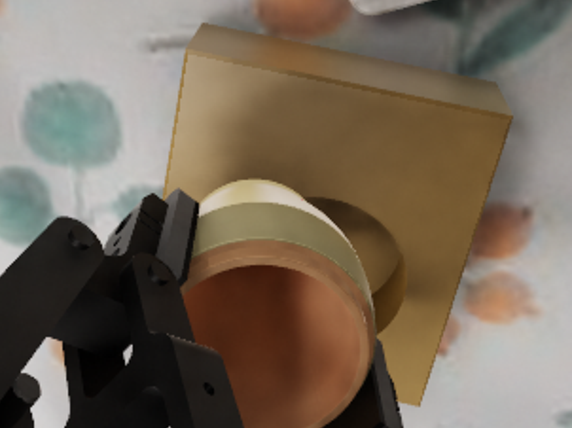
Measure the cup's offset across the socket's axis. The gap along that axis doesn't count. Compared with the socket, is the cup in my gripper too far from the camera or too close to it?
It's too close to the camera.
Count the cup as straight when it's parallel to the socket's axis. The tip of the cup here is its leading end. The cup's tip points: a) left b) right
a
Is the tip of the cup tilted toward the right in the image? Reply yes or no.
no
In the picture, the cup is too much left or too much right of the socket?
Too much left
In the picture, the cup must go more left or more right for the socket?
More right
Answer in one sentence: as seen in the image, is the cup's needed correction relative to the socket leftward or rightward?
Its needed correction is rightward.
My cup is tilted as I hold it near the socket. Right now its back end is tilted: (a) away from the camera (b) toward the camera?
b
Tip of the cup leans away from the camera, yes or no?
Yes
